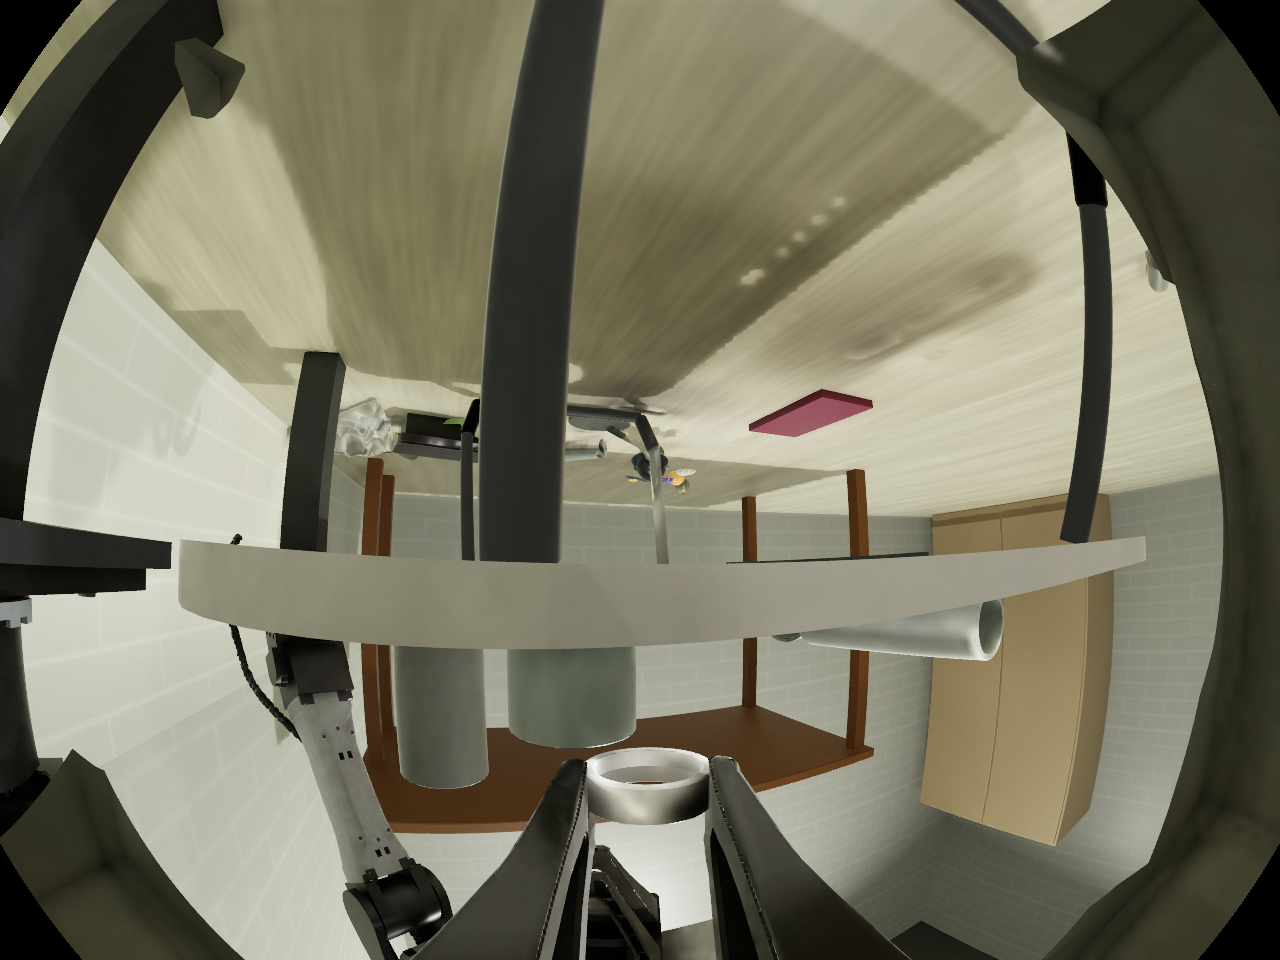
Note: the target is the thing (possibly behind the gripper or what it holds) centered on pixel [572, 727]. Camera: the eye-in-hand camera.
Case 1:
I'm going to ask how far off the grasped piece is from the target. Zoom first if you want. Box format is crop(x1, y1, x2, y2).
crop(460, 470, 940, 950)
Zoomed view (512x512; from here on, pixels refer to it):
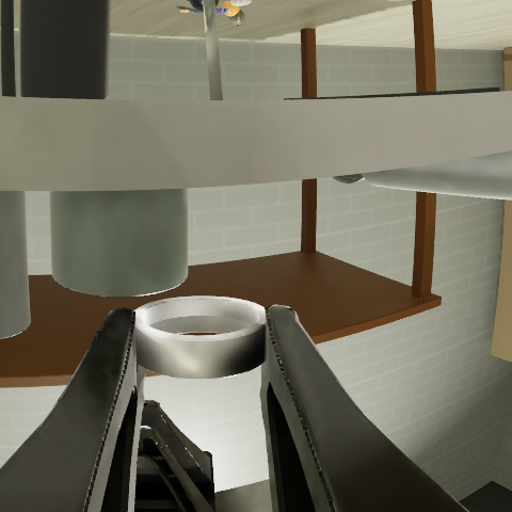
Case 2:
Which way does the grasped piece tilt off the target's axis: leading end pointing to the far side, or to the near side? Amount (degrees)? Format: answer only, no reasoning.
Far side, 3°
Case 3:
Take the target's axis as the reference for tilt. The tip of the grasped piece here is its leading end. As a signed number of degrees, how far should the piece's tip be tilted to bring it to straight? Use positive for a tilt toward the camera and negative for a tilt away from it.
+3°
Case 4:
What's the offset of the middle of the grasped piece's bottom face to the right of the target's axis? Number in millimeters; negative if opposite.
15.1
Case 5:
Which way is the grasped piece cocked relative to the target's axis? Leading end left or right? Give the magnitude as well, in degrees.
0°
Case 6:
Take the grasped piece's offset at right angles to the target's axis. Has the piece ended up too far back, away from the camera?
No
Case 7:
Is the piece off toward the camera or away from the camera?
toward the camera
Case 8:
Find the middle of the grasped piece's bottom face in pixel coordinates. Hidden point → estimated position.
[200, 314]
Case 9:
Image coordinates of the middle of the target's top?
[119, 274]
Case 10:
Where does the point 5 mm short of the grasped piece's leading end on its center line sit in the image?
[200, 338]
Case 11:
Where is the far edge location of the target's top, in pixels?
[123, 256]
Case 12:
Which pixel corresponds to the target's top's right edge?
[188, 275]
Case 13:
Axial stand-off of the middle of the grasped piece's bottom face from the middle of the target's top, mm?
6.8 mm
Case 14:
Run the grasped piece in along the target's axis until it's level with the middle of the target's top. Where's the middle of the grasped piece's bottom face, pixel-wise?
[200, 282]
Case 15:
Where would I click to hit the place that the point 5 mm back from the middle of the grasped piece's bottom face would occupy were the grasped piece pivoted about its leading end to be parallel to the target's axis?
[200, 338]
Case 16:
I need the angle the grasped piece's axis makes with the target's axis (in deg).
3°
